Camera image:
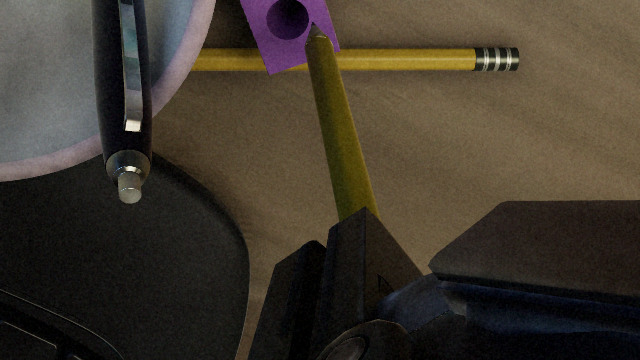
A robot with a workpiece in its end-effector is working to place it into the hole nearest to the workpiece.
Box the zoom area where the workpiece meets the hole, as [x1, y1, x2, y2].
[240, 0, 410, 170]
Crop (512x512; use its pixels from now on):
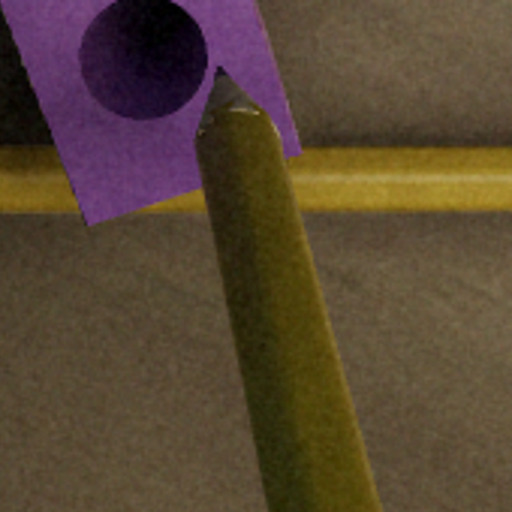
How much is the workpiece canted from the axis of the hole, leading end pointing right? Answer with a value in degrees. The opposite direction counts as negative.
-1
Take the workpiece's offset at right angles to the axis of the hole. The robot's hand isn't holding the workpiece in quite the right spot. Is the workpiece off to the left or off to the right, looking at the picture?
It's off to the right.
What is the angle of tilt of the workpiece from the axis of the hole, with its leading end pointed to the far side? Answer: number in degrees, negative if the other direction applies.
-4
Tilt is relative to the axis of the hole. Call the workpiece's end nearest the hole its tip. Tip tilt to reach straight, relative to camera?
4° away from the camera.
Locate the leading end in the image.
[219, 68]
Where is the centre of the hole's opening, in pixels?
[143, 58]
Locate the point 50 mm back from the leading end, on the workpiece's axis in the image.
[284, 339]
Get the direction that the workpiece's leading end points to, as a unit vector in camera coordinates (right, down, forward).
[-0.10, -0.57, 0.82]
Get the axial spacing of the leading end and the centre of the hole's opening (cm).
0.57 cm
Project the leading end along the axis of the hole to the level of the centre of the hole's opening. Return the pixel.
[215, 48]
